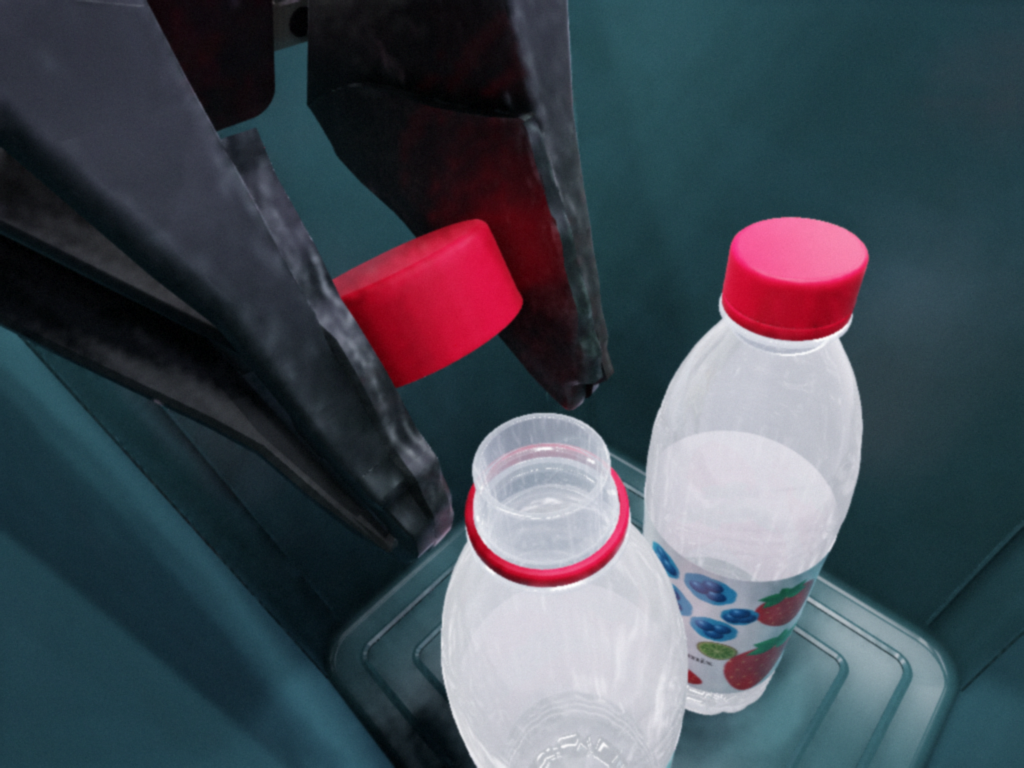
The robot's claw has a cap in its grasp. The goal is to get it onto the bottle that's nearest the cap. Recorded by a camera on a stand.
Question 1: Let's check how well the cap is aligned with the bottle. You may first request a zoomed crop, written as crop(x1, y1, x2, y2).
crop(260, 140, 770, 650)
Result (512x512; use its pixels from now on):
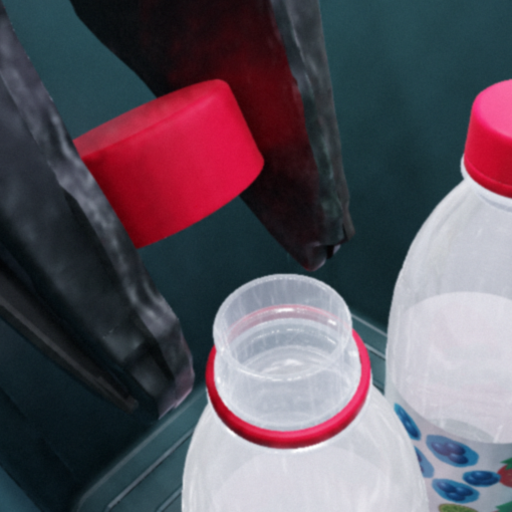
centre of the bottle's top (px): (281, 322)
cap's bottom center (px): (169, 202)
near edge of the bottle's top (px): (296, 380)
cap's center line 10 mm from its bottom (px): (138, 143)
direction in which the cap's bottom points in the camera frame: [0.39, 0.84, 0.37]
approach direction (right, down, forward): [0.10, 0.73, 0.67]
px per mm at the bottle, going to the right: 5.6
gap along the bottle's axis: 26.6 mm
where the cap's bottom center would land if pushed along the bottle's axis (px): (197, 316)
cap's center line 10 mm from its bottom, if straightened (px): (154, 147)
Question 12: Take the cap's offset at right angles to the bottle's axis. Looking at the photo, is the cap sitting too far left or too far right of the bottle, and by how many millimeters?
Too far left, 14.6 mm
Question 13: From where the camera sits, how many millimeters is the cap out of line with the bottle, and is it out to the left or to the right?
14.6 mm, to the left
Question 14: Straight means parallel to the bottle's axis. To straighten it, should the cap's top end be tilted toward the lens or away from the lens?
Toward the lens, 20.8 degrees.
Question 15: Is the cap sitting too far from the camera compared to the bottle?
Yes
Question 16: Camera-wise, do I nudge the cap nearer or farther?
nearer
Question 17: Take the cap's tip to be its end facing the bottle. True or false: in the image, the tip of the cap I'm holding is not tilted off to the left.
True
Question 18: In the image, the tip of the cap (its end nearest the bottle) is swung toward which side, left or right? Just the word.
right
